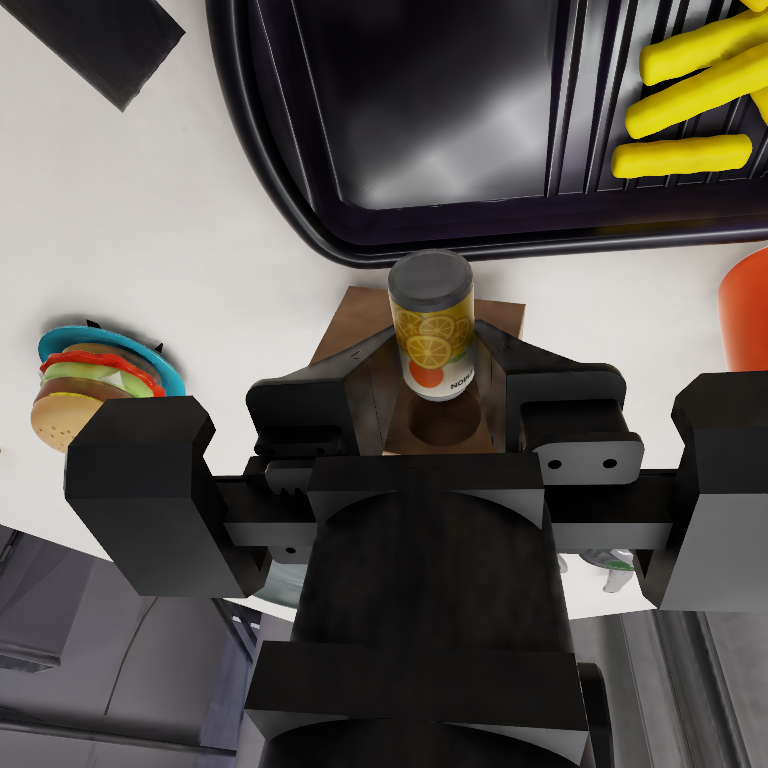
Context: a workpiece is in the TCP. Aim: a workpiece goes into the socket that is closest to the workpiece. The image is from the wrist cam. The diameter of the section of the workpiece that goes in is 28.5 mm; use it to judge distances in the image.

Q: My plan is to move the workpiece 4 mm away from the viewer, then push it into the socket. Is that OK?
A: Yes. It's already straight, so go ahead.
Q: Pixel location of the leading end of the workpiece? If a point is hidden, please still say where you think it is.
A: (439, 378)
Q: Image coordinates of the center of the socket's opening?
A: (443, 414)
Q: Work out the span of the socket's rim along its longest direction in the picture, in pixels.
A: 75 px
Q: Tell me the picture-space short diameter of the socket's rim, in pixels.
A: 61 px
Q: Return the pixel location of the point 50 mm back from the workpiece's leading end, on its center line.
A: (429, 281)
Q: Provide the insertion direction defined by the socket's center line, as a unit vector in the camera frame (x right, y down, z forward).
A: [0.13, 0.63, 0.77]
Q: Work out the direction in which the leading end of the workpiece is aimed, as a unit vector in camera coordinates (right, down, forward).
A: [0.15, 0.63, 0.76]
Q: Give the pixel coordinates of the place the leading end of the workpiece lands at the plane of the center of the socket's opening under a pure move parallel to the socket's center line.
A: (442, 421)
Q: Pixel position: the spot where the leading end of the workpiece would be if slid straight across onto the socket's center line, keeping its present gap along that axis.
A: (439, 371)
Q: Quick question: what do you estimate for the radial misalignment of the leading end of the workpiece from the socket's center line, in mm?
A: 4 mm
